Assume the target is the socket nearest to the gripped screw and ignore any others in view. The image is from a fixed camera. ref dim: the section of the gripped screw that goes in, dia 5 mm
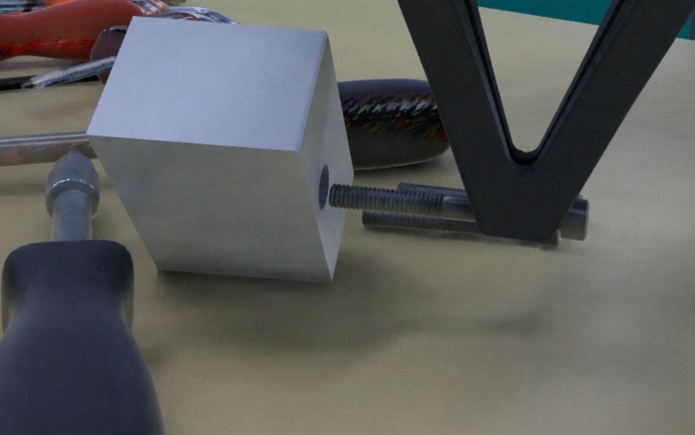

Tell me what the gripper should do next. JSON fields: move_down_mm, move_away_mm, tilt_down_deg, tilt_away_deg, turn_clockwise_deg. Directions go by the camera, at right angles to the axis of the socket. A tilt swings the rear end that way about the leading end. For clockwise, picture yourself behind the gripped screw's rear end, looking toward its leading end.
{"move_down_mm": -1.6, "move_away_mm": 2.8, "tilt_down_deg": -1, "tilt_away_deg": 0, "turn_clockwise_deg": 0}
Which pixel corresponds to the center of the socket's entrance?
[323, 186]
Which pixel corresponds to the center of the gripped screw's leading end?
[331, 195]
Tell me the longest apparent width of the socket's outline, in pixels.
46 px
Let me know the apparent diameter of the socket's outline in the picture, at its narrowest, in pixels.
9 px
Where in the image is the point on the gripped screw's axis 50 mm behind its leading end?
[578, 219]
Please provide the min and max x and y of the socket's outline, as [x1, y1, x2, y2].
[318, 164, 328, 209]
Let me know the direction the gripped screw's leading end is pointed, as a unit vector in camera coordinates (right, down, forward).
[-1.00, -0.10, 0.01]
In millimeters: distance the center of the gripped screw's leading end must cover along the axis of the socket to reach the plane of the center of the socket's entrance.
2.2 mm
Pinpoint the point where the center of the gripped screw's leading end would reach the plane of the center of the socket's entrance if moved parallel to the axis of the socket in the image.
[320, 194]
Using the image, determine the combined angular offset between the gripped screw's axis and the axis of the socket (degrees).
1°
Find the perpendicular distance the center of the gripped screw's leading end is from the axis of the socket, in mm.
3.2 mm
